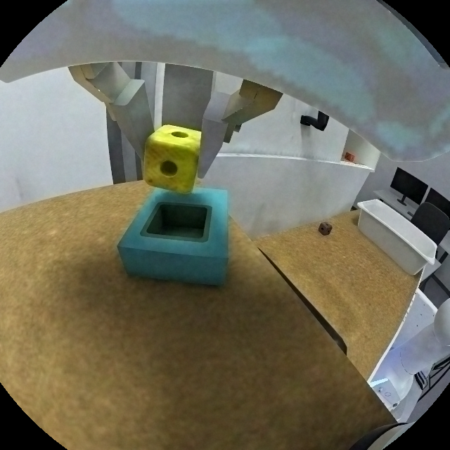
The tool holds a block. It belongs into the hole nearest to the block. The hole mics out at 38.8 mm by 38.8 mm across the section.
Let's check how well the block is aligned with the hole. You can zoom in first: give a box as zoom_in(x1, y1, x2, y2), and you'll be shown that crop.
zoom_in(70, 80, 260, 270)
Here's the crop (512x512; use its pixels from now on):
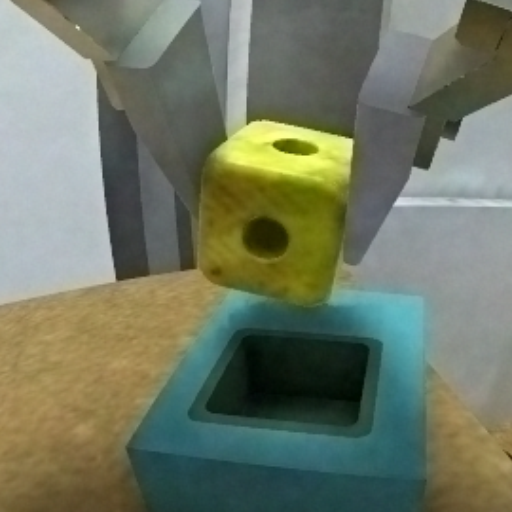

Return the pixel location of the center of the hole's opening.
[293, 374]

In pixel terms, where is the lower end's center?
[277, 264]

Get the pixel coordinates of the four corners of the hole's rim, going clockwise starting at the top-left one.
[245, 333], [370, 344], [356, 427], [201, 412]

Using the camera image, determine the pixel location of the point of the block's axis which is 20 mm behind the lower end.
[286, 203]

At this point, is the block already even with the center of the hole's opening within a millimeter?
no

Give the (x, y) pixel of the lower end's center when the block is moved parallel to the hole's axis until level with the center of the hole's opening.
[279, 330]

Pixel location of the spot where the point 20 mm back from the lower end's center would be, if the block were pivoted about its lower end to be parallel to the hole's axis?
[276, 197]

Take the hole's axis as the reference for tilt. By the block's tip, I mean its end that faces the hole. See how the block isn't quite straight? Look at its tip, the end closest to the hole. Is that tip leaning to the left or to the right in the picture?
Left

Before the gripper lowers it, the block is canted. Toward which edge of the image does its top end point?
Right

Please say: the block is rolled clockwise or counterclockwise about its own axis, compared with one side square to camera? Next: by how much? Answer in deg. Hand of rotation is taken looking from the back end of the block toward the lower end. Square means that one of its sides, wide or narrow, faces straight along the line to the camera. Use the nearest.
12° clockwise

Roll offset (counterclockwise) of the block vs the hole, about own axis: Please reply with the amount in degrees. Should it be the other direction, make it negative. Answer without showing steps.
-1

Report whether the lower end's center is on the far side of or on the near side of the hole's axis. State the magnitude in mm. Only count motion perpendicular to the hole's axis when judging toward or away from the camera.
24.7 mm to the far side

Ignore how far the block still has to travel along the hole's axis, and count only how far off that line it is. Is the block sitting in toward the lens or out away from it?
out

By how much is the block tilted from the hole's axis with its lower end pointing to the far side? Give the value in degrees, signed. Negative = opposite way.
11

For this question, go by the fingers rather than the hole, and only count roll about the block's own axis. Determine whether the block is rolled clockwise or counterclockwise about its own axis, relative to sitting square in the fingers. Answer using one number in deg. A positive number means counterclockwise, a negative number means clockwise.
2
